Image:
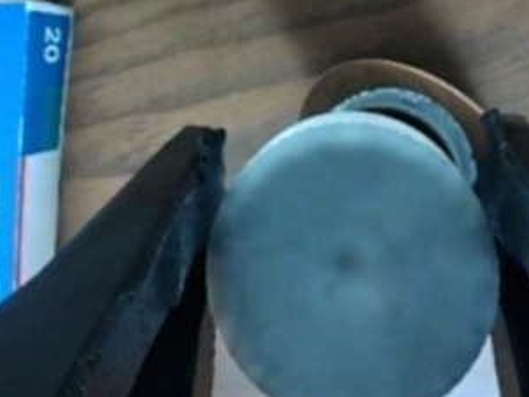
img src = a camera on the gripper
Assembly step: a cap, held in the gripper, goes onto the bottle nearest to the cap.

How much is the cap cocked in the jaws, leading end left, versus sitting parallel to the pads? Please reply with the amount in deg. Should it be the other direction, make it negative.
-2
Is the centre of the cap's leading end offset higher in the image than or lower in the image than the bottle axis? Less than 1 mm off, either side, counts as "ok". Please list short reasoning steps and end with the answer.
Leading end at [352, 240], bottle at [380, 186]
Gap along the axis ≈ 30.4 mm
Pushed straight on, it lands at [379, 201]
Its miss has a component of 14.4 px down in the image
Scale that way ≈ 6.56 px/mm
Offset = 14.4 / 6.56 = 2.2 mm
=> lower
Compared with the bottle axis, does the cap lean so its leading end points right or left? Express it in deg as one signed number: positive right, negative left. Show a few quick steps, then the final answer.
Leading end at [352, 240]
10 mm back along its center line: [351, 261]
If it were straight, that would be at [338, 259]
The difference has a component of 12.0 px right
At about 9.26 px/mm, that's 12.0 / 9.26 = 1.3 mm
Its back end leans asin(1.3 / 10) = 7° that way, so its leading end points left
=> -7
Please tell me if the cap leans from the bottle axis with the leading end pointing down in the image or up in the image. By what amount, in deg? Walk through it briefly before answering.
Leading end at [352, 240]
10 mm back along its center line: [351, 261]
If it were straight, that would be at [338, 259]
The difference has a component of 0.8 px down in the image
At about 9.77 px/mm, that's 0.8 / 9.77 = 0.1 mm
Its back end leans asin(0.1 / 10) = 1° that way, so its leading end points up in the image
=> up, 1°
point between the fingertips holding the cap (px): [347, 157]
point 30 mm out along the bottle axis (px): [353, 221]
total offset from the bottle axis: 2.2 mm
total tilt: 7°
